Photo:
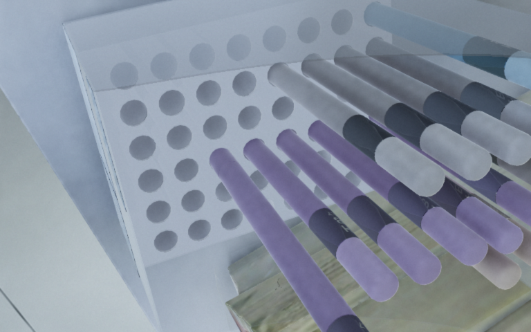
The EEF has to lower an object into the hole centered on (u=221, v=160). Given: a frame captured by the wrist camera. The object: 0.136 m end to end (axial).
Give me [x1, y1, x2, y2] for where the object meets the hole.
[170, 90, 270, 190]
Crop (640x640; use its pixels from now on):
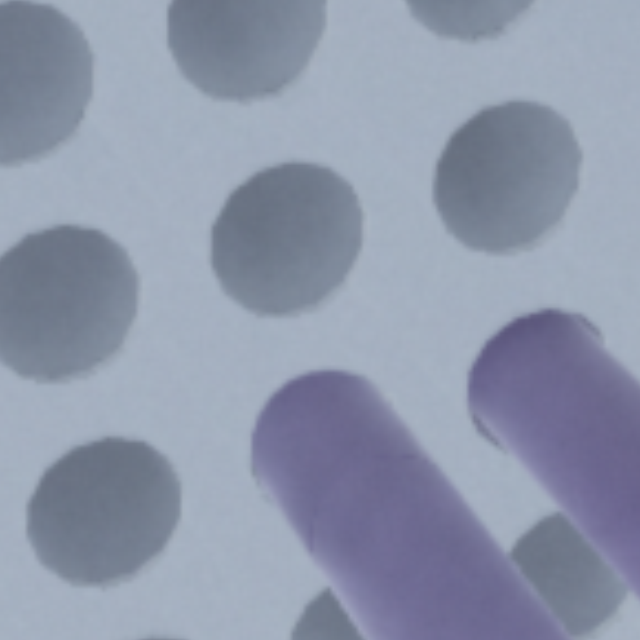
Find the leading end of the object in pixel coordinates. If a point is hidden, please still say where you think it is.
[317, 430]
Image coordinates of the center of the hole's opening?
[328, 448]
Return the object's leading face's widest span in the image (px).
150 px
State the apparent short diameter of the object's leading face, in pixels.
130 px
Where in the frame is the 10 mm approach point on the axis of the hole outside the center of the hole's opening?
[382, 517]
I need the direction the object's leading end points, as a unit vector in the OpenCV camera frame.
[-0.35, -0.41, 0.84]
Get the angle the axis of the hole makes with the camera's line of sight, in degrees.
30°
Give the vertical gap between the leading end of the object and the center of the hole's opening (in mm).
8.7 mm
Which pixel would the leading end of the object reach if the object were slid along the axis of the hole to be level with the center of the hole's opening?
[271, 372]
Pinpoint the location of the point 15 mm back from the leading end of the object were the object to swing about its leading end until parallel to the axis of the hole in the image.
[403, 540]
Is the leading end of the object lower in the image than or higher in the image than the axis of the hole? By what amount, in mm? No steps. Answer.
Higher, 5.5 mm
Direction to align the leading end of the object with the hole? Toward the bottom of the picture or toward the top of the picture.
Down
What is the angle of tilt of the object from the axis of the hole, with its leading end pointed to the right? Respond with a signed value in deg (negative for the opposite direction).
+1
